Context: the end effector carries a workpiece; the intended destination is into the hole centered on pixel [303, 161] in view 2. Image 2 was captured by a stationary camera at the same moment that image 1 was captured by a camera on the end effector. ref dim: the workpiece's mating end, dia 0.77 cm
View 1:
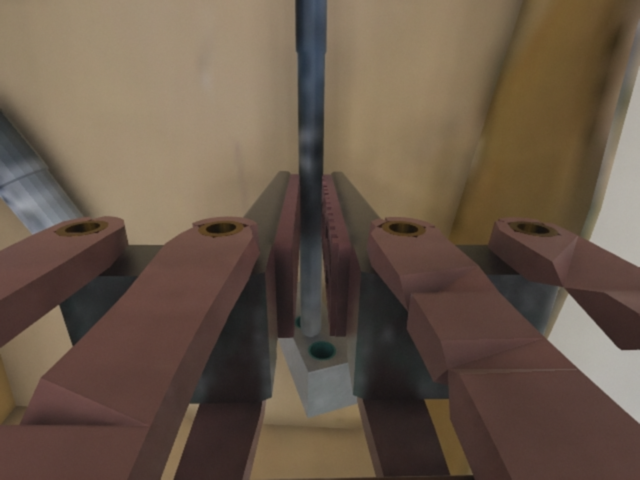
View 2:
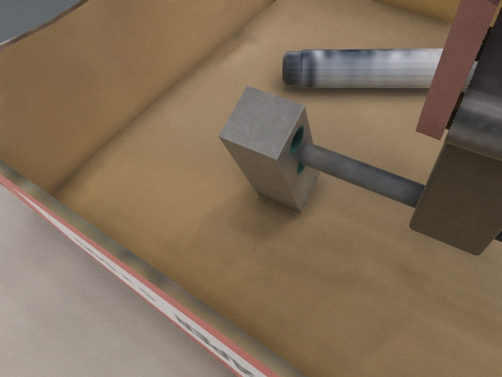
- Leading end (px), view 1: (310, 331)

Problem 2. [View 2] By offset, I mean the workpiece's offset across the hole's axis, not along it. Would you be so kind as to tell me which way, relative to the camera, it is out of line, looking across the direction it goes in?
Toward the camera
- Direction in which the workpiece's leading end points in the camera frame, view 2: [-0.86, -0.37, 0.34]
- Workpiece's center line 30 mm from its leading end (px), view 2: (389, 185)
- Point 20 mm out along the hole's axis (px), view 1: (307, 277)
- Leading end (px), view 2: (303, 152)
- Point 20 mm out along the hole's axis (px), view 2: (356, 182)
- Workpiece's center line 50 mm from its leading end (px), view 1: (310, 205)
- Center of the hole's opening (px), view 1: (306, 321)
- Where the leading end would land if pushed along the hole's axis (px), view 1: (310, 332)

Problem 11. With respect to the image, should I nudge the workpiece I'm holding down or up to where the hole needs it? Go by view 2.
down

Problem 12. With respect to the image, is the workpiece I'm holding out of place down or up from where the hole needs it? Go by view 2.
up
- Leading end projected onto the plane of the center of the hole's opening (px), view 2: (302, 152)

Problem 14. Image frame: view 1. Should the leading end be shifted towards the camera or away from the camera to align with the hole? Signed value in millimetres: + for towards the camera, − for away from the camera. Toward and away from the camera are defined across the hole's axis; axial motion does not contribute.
-6.7

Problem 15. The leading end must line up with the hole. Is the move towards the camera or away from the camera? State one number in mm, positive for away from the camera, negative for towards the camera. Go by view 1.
6.7

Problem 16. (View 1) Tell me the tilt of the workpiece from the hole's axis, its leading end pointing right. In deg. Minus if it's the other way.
0.7

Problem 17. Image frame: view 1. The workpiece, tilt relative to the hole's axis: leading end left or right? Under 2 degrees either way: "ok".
ok
